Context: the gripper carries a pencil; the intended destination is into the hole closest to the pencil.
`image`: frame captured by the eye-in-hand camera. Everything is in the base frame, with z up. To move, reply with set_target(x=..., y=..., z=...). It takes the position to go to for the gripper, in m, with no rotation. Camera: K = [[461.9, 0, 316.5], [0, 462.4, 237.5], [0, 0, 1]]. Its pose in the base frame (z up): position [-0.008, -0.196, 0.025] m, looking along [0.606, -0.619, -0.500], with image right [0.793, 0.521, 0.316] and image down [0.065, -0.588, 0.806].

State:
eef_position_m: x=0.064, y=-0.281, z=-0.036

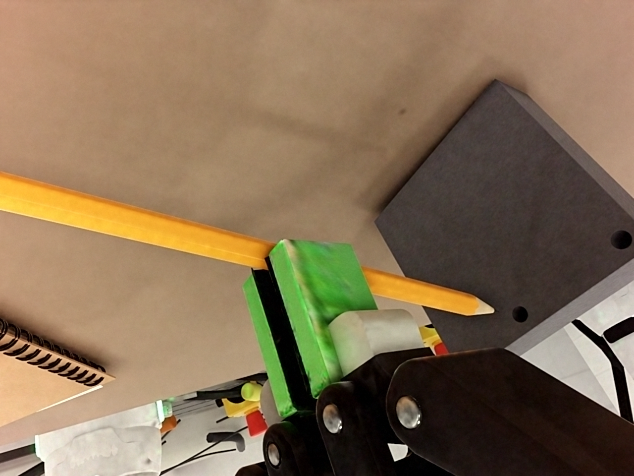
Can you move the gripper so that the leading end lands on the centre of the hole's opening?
set_target(x=0.071, y=-0.278, z=-0.033)
